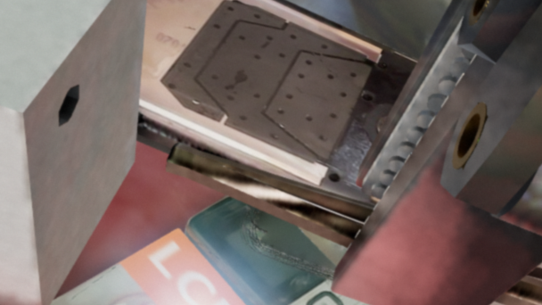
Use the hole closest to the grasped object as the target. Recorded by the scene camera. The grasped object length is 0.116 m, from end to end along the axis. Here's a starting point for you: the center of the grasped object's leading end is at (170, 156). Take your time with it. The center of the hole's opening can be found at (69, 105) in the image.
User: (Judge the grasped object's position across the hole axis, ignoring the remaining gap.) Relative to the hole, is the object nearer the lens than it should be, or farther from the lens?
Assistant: Nearer

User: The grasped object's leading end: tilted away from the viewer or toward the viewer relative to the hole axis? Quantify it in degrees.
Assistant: 1° toward

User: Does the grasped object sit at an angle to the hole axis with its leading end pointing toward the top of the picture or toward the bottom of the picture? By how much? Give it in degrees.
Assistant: 0°
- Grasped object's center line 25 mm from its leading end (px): (309, 204)
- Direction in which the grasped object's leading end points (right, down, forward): [-0.93, -0.33, -0.15]

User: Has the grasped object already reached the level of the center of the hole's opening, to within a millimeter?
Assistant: No
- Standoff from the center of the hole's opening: 0.020 m
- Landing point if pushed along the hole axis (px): (55, 114)
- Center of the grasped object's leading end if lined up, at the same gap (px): (179, 145)
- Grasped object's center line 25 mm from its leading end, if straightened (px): (309, 205)
